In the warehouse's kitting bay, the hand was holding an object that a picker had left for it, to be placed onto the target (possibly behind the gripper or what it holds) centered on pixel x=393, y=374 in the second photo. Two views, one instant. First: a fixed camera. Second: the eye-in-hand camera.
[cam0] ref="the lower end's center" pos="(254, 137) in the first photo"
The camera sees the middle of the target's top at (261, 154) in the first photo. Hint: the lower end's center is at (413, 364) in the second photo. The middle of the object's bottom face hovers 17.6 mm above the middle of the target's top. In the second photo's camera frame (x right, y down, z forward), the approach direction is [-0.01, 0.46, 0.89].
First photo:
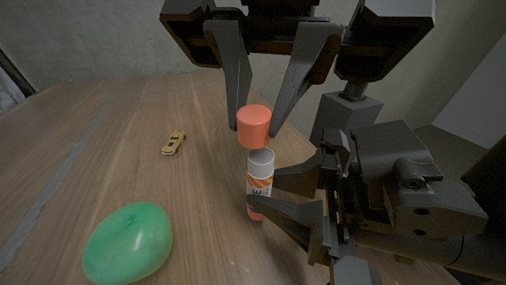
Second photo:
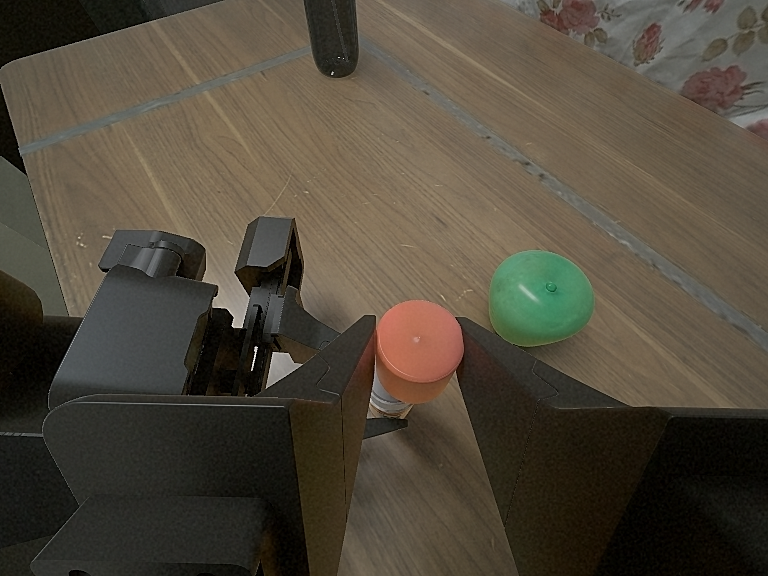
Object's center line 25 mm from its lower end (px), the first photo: (254, 112)
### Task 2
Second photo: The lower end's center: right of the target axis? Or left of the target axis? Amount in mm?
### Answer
Right, 6.6 mm
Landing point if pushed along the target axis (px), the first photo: (254, 153)
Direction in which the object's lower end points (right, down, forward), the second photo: [-0.01, 0.54, 0.84]
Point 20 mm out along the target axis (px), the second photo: (395, 362)
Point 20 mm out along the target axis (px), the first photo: (262, 137)
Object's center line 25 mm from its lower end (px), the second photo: (420, 336)
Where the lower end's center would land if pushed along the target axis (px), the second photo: (409, 375)
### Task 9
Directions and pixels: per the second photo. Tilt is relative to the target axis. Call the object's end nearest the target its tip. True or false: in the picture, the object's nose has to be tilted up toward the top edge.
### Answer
True
